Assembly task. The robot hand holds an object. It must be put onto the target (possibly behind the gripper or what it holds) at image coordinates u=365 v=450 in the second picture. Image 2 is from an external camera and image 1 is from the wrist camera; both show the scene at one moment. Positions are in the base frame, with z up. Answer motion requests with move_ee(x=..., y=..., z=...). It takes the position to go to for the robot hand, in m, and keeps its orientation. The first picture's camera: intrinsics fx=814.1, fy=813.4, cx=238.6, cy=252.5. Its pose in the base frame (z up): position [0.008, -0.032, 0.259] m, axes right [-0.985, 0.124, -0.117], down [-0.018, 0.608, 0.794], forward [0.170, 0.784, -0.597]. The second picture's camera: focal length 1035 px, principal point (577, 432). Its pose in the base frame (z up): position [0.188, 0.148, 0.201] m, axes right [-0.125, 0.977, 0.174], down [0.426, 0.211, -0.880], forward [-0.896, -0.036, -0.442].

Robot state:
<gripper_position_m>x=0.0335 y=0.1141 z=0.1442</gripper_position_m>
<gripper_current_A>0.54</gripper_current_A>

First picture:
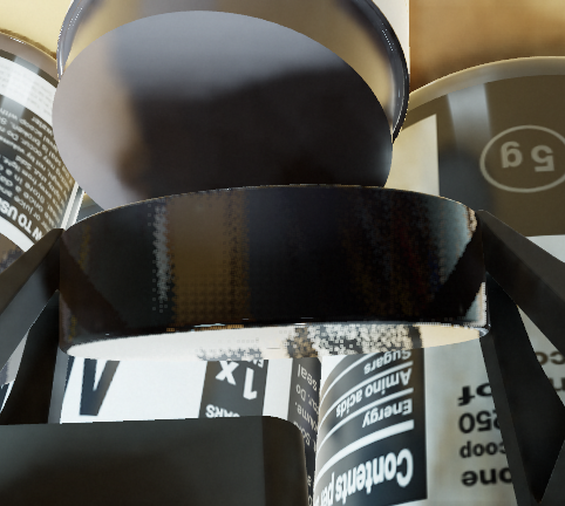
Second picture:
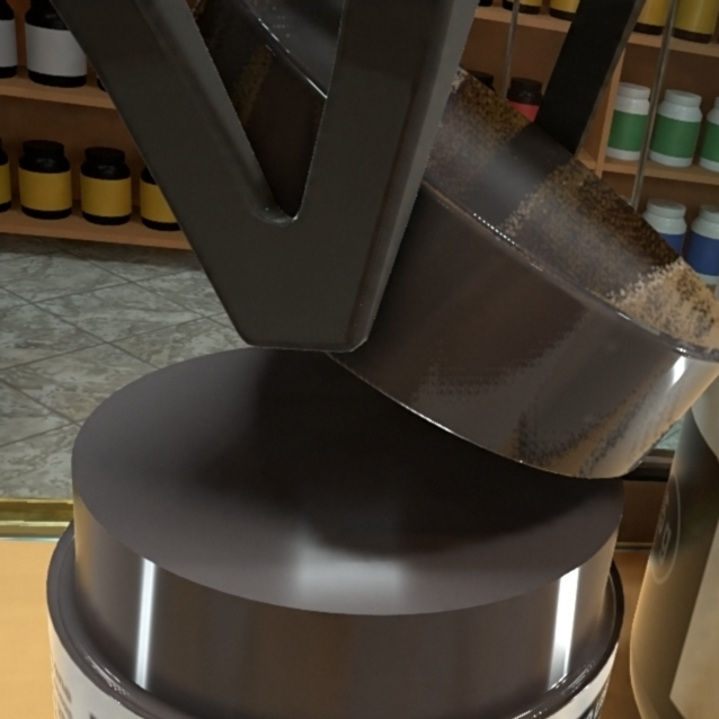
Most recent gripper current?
0.54 A
